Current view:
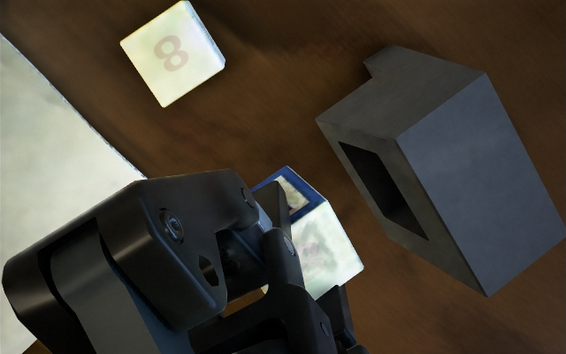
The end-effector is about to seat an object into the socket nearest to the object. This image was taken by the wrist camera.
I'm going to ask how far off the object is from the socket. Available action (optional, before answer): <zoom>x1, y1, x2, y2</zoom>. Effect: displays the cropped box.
<zoom>250, 50, 510, 310</zoom>
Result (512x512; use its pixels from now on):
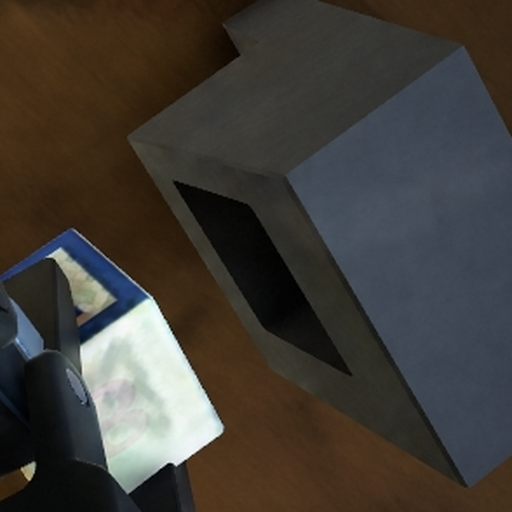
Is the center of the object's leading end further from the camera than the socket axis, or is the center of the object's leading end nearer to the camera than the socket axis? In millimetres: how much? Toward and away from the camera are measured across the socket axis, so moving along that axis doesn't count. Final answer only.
10.0 mm nearer
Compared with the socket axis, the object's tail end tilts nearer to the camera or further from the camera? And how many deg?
0.7° nearer
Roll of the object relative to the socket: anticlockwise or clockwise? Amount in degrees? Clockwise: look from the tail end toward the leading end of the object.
14.4° clockwise
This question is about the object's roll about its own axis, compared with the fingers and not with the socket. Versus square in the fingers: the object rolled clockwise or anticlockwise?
Clockwise
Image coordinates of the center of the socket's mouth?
(257, 273)
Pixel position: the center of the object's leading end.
(147, 325)
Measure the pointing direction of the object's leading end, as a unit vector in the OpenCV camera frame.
[0.81, -0.57, 0.13]
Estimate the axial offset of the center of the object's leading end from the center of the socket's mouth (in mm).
22.2
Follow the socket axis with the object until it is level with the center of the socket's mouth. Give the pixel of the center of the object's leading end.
(255, 246)
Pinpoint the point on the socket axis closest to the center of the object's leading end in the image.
(155, 349)
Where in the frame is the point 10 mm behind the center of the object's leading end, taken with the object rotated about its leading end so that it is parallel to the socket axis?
(98, 361)
